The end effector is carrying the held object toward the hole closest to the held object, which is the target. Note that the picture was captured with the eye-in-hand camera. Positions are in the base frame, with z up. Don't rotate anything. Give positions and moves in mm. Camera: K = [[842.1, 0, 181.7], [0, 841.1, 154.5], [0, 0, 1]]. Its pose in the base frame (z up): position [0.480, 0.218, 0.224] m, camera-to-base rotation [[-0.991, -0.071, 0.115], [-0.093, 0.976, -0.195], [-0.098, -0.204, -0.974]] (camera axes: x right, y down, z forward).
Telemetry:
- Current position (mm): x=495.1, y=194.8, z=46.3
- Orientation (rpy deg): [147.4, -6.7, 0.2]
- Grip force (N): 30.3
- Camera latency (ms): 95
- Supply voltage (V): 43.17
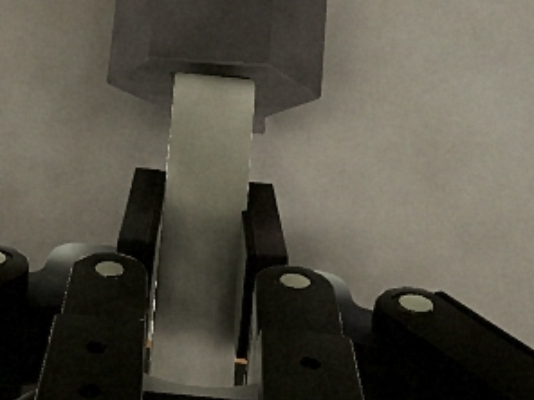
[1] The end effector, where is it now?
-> x=495.1, y=194.8, z=46.3
